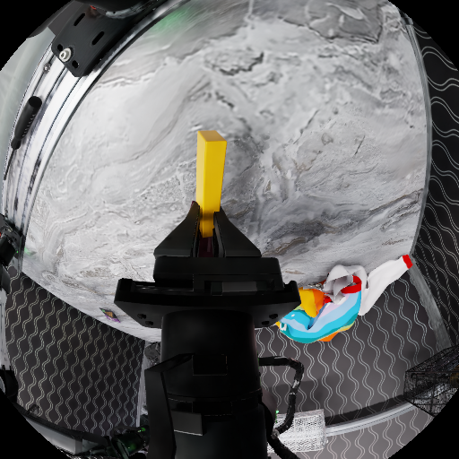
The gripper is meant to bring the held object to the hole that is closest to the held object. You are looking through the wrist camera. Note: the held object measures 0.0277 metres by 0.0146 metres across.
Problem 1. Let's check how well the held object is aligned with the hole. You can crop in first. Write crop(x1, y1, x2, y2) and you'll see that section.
crop(160, 120, 320, 280)
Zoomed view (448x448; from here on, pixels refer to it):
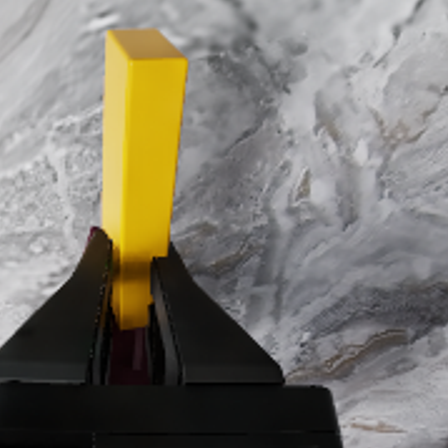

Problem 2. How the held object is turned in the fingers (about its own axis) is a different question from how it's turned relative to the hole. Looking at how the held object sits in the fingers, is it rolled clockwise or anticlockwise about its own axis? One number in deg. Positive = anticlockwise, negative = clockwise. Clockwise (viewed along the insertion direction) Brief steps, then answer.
Across its leading end, its midline runs from (109,302) to (151,296)
Square in the fingers, that would run from (109,299) to (151,300)
So it's rolled about 15° anticlockwise
=> +15

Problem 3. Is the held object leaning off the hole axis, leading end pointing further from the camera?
yes

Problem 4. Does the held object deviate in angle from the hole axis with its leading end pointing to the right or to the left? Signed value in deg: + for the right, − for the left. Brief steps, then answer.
Leading end at (130,299)
50 mm back along its center line: (136,172)
If it were straight, that would be at (182,180)
The difference has a component of 45.0 px to the left
At about 3.49 px/mm, that's 45.0 / 3.49 = 12.9 mm
Its rear end leans asin(12.9 / 50) = 15° that way, so its leading end points to the right
=> +15

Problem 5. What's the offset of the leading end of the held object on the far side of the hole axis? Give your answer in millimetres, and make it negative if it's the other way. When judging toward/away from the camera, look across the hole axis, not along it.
+0.6

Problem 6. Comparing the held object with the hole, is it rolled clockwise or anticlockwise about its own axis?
anticlockwise

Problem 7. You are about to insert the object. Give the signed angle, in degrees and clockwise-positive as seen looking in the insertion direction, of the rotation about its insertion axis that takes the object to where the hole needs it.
+18°
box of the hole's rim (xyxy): [86, 292, 145, 370]
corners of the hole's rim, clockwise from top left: (97,292), (145,305), (140,370), (86,357)
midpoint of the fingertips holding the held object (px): (134,251)
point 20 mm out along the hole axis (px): (133,290)
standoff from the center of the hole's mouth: 15.2 mm
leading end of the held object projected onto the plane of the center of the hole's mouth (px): (118,328)
